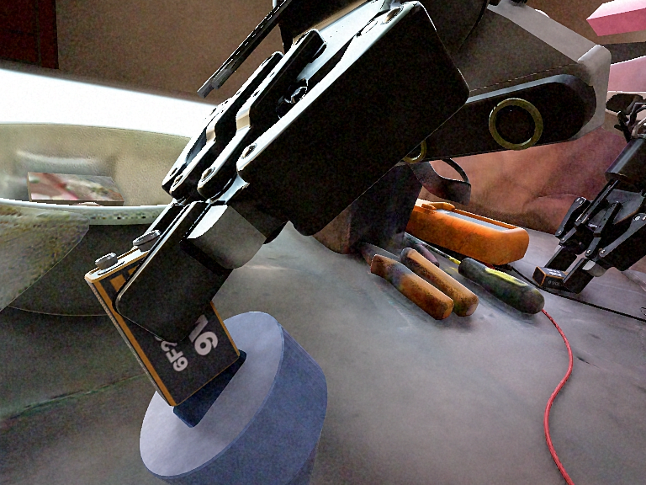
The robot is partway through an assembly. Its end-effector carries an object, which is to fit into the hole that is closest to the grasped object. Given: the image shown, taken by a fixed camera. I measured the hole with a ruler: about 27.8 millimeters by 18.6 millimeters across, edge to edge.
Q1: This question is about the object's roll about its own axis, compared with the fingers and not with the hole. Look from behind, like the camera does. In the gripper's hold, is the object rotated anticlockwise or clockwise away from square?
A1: It's rotated anticlockwise by 2.3 degrees.
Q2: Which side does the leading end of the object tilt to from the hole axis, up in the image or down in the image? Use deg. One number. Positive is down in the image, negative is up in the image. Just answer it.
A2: +17.0
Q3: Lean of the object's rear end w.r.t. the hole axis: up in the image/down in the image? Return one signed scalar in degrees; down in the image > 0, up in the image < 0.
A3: -17.0
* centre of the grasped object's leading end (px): [200, 373]
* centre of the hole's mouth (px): [209, 382]
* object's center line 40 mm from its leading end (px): [139, 269]
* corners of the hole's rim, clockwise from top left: [223, 342], [249, 354], [192, 430], [170, 409]
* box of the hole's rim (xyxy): [170, 342, 249, 430]
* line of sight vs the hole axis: 58.3°
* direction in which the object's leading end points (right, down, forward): [0.36, 0.88, 0.32]
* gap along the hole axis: 0.52 cm
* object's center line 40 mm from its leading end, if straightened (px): [104, 296]
